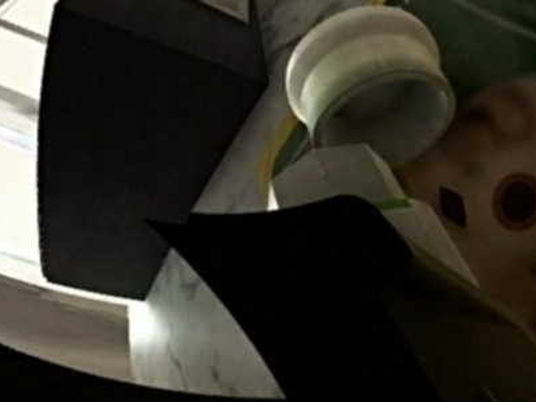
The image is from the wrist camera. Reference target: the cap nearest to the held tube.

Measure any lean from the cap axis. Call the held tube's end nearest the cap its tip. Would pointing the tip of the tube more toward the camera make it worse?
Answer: No
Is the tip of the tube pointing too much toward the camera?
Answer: No
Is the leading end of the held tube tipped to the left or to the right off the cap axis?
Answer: Left
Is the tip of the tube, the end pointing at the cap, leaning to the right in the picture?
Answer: No
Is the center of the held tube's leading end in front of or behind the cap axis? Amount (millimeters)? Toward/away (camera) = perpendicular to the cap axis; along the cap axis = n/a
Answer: Behind, 2 mm
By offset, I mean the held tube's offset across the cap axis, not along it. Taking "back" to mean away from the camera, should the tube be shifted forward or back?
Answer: forward
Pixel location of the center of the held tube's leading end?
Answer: (327, 188)
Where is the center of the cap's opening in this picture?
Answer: (387, 129)
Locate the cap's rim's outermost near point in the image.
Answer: (377, 82)
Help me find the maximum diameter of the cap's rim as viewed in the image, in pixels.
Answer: 133 px
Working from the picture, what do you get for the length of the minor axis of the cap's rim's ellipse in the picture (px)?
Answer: 81 px
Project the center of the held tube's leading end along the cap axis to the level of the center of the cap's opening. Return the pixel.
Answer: (320, 159)
